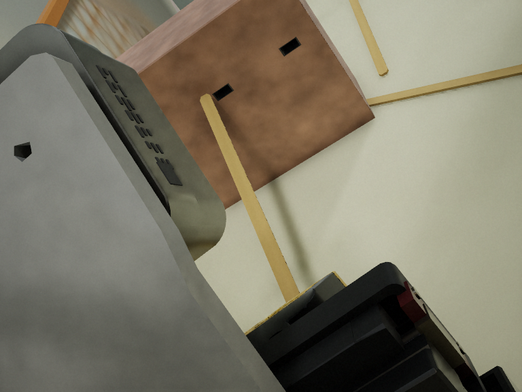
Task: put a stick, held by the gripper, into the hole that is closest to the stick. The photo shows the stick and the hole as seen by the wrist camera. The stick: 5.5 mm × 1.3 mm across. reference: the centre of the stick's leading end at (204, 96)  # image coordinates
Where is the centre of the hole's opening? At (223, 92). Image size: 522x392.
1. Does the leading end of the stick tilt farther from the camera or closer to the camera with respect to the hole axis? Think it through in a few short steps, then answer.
Leading end at (204, 96)
50 mm back along its center line: (234, 164)
If it were straight, that would be at (204, 151)
The difference has a component of 16.9 px farther from the camera
At about 2.08 px/mm, that's 16.9 / 2.08 = 8.1 mm
Its rear end leans asin(8.1 / 50) = 9° that way, so its leading end points closer to the camera
Answer: Closer
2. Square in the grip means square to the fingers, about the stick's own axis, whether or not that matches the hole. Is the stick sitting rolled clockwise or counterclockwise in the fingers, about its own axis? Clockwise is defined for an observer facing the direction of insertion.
Clockwise
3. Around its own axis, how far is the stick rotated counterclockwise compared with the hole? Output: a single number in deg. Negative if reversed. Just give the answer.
-9
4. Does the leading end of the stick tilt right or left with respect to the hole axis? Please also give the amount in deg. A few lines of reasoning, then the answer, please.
Leading end at (204, 96)
50 mm back along its center line: (234, 164)
If it were straight, that would be at (204, 151)
The difference has a component of 29.0 px right
At about 2.45 px/mm, that's 29.0 / 2.45 = 11.8 mm
Its rear end leans asin(11.8 / 50) = 14° that way, so its leading end points left
Answer: 14 deg left
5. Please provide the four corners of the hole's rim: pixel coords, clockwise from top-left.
(213, 93), (227, 84), (232, 90), (218, 100)
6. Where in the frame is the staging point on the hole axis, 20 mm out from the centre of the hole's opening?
(224, 111)
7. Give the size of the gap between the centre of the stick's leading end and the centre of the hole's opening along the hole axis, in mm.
2.3
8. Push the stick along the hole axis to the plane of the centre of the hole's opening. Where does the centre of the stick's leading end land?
(204, 93)
